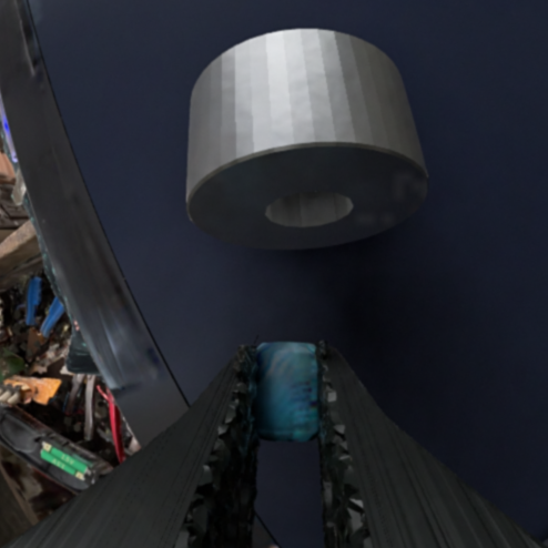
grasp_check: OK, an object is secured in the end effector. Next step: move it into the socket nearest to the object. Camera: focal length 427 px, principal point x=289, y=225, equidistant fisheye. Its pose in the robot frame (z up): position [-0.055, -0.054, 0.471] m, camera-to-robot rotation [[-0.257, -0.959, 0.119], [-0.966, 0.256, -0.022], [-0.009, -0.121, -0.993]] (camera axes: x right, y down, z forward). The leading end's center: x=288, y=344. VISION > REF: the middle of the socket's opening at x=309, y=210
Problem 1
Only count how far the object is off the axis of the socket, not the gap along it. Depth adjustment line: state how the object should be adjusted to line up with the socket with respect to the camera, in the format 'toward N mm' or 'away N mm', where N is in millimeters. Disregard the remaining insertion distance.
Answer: toward 7.2 mm
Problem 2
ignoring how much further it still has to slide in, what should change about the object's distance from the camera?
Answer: make it closer
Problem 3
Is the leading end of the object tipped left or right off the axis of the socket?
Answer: right
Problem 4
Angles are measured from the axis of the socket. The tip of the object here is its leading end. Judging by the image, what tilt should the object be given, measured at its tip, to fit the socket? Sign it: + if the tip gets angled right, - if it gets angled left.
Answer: -5°
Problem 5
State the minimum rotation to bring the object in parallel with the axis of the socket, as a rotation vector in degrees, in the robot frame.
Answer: [1, 0, 5]
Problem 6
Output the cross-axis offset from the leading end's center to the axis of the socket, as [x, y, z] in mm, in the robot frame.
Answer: [0.5, -7.8, 7.0]
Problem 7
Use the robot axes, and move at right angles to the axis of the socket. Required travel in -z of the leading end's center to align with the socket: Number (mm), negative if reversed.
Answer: -7.0
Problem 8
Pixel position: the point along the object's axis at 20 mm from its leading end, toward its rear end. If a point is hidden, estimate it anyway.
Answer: x=286, y=430
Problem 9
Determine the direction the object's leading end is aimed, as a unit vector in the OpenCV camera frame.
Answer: [0.01, -0.93, 0.37]
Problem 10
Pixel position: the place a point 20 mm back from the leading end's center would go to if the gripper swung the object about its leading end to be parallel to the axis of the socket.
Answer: x=294, y=430
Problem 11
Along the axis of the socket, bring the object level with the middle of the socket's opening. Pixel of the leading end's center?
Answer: x=278, y=224
